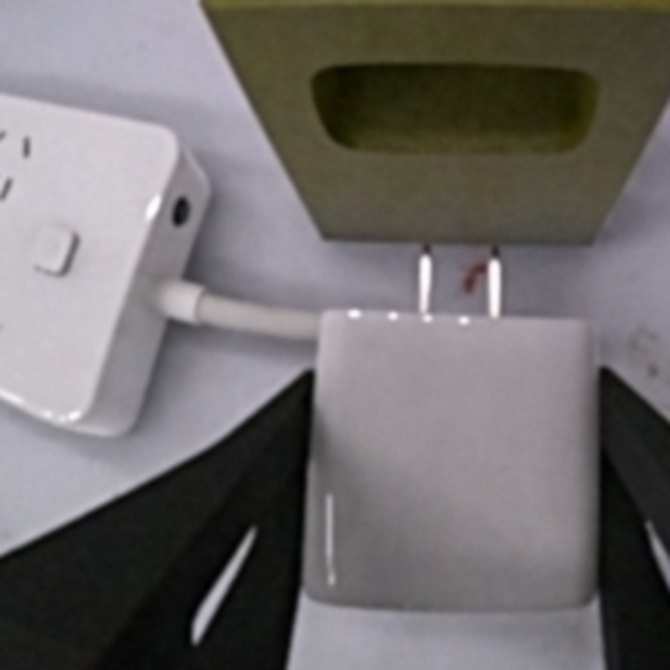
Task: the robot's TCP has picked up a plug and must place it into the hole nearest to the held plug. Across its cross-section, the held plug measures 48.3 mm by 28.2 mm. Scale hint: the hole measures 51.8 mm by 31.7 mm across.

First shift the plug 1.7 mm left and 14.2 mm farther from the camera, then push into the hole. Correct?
Not yet. That move goes the wrong way. Turn the plug 4.3 degrees counterclockwise, as seen from its rear end. Move the plug 1.7 mm left and 14.2 mm closer to the camera. Then push it straight in.

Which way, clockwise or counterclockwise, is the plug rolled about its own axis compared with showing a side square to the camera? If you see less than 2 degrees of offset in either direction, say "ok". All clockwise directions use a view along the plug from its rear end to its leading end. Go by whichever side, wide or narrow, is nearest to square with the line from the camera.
clockwise

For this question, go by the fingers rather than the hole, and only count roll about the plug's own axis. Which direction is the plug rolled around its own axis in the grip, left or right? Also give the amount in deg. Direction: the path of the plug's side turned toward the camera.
3.6 degrees right

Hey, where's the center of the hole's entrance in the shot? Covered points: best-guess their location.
(454, 114)

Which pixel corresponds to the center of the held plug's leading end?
(460, 247)

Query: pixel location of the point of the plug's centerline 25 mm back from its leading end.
(456, 379)

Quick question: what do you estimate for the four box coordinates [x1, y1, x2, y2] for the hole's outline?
[310, 62, 600, 155]
